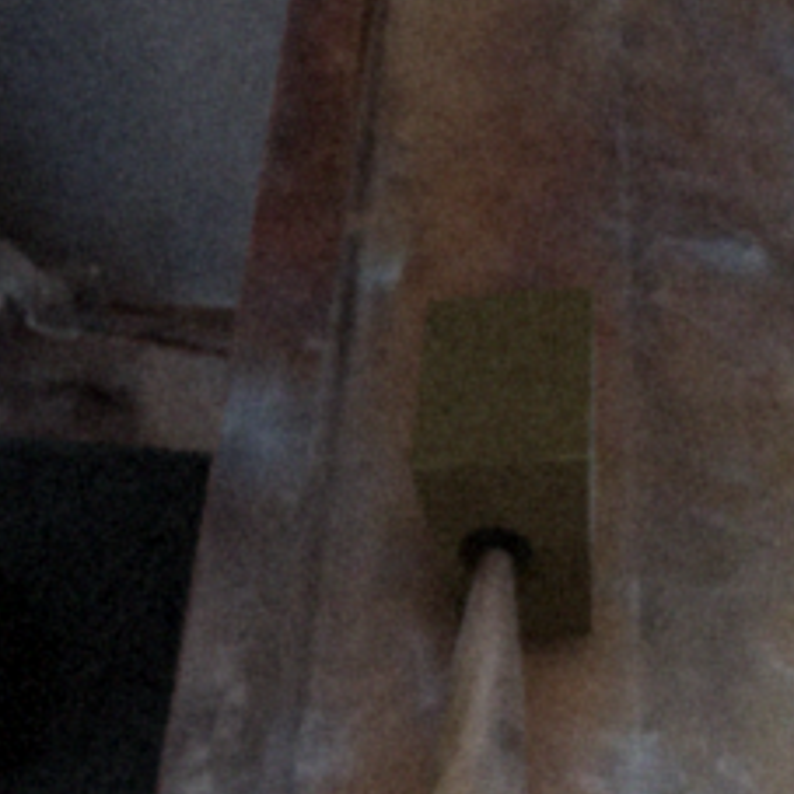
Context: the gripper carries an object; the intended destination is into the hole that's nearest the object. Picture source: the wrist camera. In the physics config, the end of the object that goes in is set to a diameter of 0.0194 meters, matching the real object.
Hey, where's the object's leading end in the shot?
(495, 553)
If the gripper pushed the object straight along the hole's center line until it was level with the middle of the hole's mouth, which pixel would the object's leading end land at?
(496, 547)
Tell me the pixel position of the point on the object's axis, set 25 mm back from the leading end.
(488, 637)
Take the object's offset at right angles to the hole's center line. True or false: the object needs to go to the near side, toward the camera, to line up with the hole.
False
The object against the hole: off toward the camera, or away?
toward the camera
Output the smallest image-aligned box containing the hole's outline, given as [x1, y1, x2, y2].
[458, 527, 533, 579]
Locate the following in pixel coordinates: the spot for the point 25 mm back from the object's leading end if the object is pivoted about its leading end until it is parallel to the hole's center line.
(490, 634)
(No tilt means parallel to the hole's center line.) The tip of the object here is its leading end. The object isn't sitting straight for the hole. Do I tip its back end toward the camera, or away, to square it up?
Toward
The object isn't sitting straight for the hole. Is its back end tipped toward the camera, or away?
Away
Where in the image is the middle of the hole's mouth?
(495, 554)
